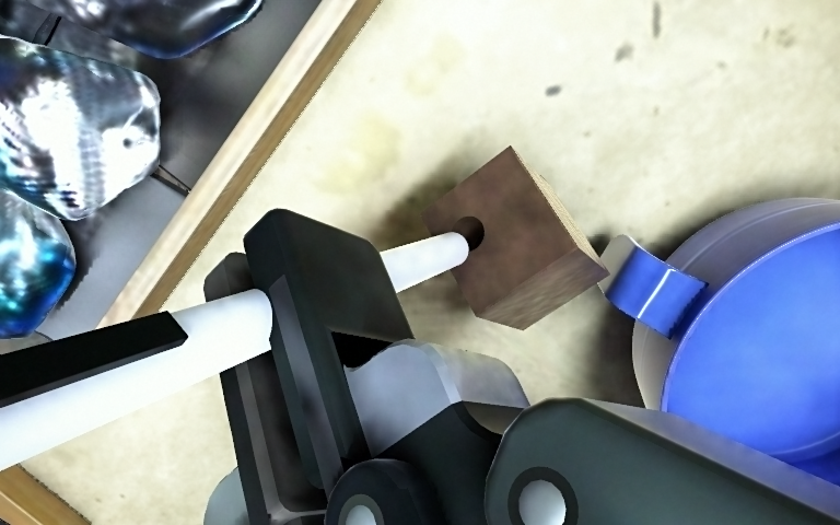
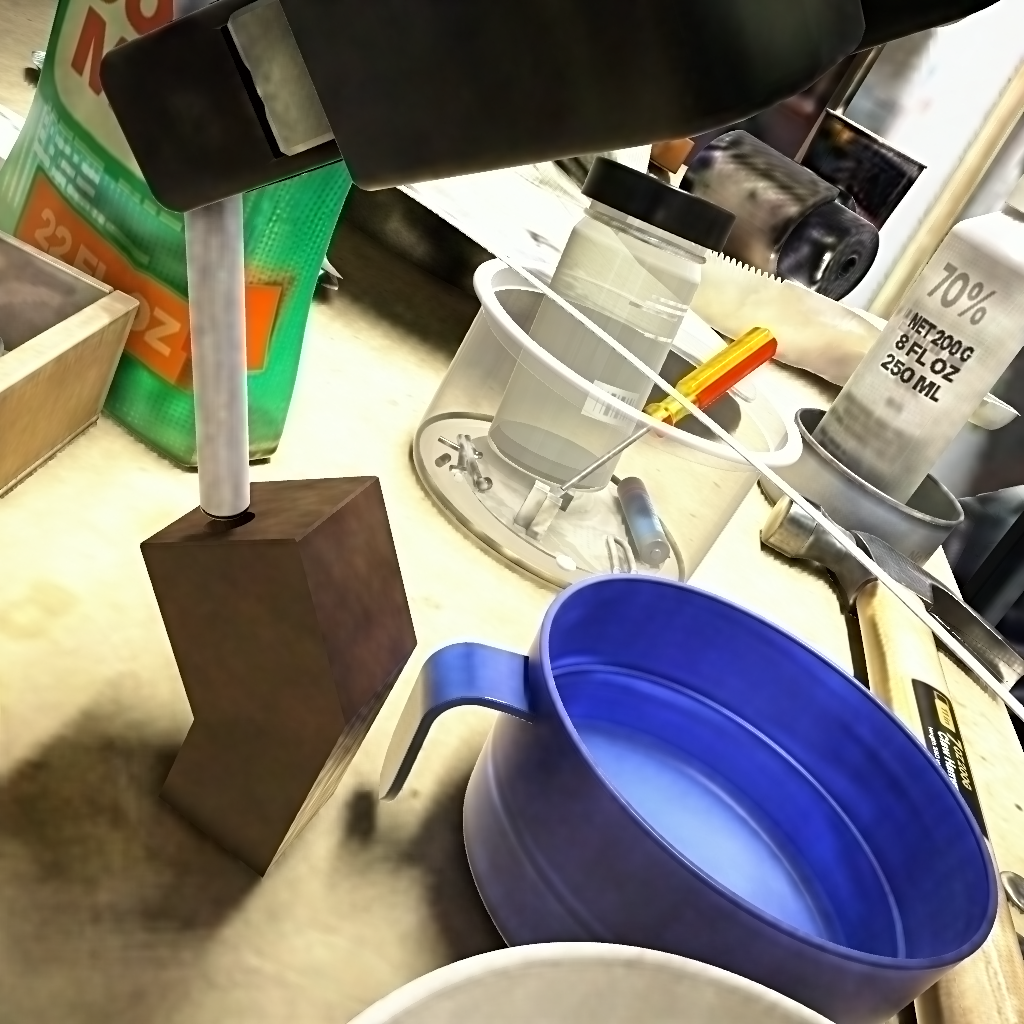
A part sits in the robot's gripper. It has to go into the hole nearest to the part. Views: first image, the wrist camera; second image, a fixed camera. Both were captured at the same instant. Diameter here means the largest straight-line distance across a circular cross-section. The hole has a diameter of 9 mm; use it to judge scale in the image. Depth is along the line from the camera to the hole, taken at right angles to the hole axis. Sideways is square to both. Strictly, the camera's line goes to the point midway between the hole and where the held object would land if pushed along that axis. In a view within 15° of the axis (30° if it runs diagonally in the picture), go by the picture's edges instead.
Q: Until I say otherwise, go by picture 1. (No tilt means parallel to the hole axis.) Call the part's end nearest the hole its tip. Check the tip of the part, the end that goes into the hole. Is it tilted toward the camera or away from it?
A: Away from it
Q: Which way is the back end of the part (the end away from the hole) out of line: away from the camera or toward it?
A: Toward it
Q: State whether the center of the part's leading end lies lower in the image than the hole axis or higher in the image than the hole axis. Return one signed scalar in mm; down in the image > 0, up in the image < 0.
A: +4.6
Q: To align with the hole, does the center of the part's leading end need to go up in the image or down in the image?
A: up
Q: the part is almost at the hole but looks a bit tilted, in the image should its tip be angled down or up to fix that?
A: its tip should be angled down.
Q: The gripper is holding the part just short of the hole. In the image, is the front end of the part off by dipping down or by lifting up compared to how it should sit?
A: up
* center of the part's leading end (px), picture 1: (454, 248)
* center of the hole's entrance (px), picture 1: (467, 233)
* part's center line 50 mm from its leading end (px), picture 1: (354, 285)
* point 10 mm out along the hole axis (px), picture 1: (449, 223)
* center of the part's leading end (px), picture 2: (225, 508)
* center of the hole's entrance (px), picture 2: (229, 521)
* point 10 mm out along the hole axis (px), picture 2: (213, 467)
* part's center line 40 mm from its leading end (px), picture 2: (216, 281)
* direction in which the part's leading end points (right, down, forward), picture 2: [-0.10, 0.84, 0.53]
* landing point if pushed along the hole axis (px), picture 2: (231, 529)
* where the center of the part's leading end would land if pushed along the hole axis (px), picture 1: (460, 251)
